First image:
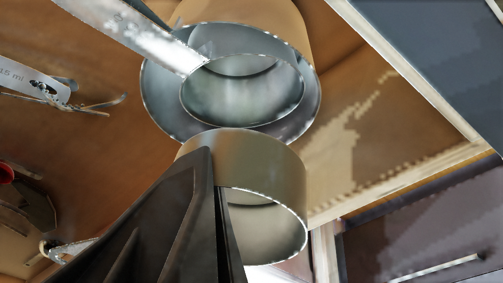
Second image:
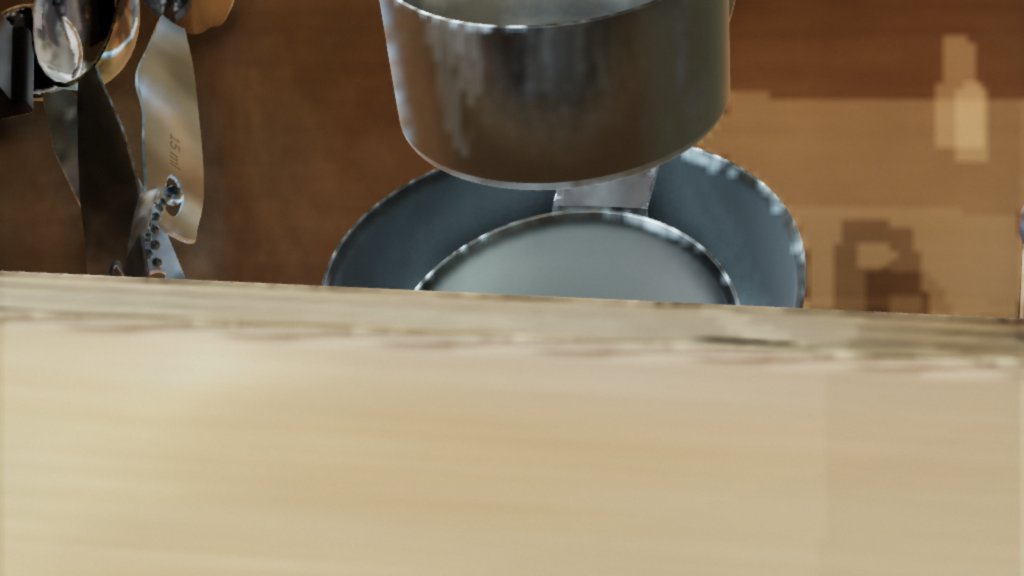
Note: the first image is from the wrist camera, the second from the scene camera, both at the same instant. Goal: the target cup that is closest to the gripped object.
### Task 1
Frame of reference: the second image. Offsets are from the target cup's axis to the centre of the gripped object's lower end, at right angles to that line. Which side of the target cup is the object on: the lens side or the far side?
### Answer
the lens side

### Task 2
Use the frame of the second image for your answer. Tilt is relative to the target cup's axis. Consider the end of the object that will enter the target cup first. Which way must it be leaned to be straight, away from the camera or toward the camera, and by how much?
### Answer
Away from the camera, 5°

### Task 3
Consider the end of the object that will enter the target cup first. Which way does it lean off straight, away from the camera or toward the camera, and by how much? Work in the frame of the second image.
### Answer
Toward the camera, 5°

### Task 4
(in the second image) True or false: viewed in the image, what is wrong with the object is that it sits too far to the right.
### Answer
True
